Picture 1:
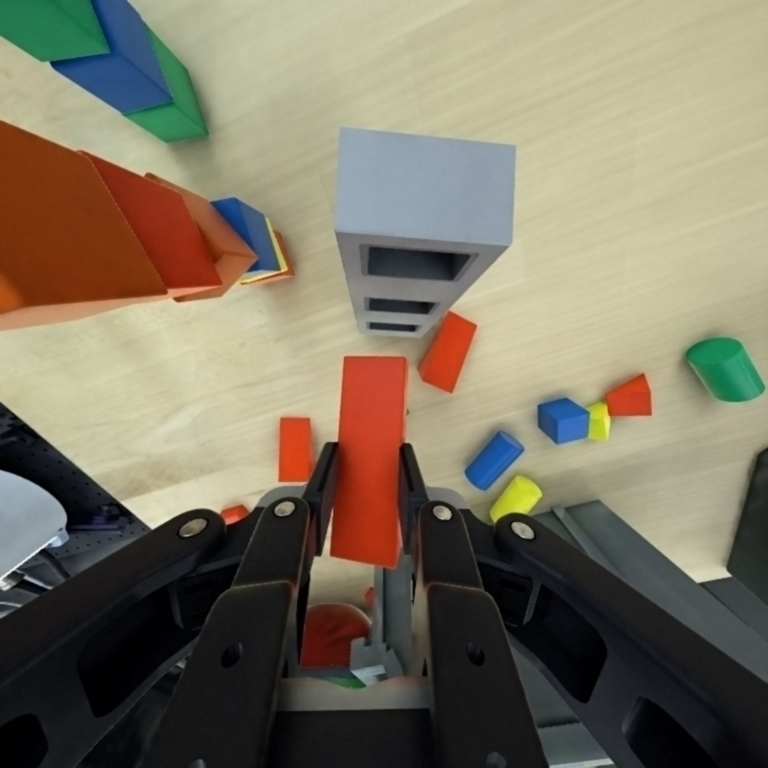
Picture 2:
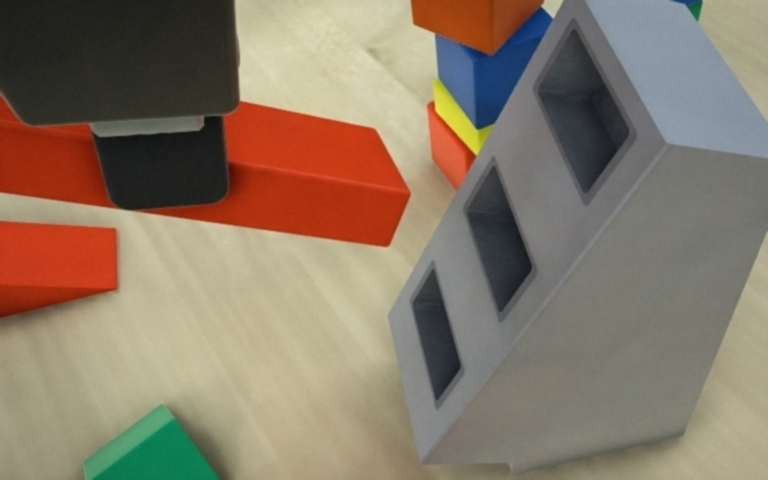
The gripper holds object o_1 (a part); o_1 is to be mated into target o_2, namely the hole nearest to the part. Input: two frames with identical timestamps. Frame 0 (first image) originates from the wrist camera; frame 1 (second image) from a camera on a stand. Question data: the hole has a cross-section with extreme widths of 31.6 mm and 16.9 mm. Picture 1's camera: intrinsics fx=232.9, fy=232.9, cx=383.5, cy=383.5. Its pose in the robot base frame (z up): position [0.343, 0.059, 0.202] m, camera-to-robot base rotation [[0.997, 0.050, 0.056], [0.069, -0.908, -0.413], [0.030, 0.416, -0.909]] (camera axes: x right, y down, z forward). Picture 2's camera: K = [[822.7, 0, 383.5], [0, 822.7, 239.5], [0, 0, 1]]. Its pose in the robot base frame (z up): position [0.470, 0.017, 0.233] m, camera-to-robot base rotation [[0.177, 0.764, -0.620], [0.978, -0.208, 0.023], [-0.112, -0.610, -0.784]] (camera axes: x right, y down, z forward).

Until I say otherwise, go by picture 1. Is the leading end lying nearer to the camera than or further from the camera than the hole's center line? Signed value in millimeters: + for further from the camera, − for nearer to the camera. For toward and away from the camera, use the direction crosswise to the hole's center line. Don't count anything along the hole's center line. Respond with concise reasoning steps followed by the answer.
Picture 1: leading end at x=377, y=359, hole at x=400, y=306
Picture 2: leading end at x=383, y=186, hole at x=496, y=237
Let g be the gap along the axis, d the offset away from picture 1's camera, and s the offset to the right in picture 1
s ≈ -10.1 mm
In picture 1 it looks 24.4 mm out along the axis: 0.94 g + 0.34 d + 0.01 s = 24.4
In picture 2 it looks -9.3 mm across the axis (down is positive): 0.72 d + 0.69 s = -9.3
Solving: g = 27.2 mm, d = -3.2 mm
So: -3.2
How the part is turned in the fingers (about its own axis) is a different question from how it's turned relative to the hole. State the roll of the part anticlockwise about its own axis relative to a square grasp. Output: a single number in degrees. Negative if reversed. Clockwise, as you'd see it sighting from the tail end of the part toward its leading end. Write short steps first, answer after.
Across its leading end, its midline runs from x=348, y=358 to x=407, y=359
Square in the fingers, that would run from x=346, y=357 to x=407, y=361
So it's rolled about 15° anticlockwise
So: 15
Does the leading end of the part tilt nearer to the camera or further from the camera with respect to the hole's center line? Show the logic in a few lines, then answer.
Leading end at x=377, y=359
50 mm back along its center line: x=371, y=465
If it were straight, that would be at x=372, y=462
The difference has a component of 2.7 px nearer to the camera
At about 0.69 px/mm, that's 2.7 / 0.69 = 3.9 mm
Its tail end leans asin(3.9 / 50) = 4° that way, so its leading end points further from the camera
So: further
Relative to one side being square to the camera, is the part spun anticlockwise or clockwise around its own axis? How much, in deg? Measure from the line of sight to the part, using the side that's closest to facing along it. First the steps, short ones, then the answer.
Across its leading end, its midline runs from x=348, y=358 to x=407, y=359
Square to the camera, that would run from x=347, y=357 to x=407, y=361
So it's rolled about 14° anticlockwise
So: 14° anticlockwise
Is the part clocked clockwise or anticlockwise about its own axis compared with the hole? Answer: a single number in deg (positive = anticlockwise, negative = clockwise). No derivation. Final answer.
15
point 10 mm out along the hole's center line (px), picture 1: x=399, y=326
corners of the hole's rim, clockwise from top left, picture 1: x=368, y=298, x=436, y=302, x=427, y=314, x=368, y=310
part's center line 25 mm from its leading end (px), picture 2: x=277, y=167
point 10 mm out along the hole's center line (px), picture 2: x=458, y=233
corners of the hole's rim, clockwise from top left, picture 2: x=494, y=163, x=533, y=268, x=499, y=314, x=466, y=211
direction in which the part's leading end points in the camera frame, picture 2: [0.90, 0.13, 0.41]
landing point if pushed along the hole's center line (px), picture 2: x=489, y=197
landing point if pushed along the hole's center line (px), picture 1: x=380, y=303
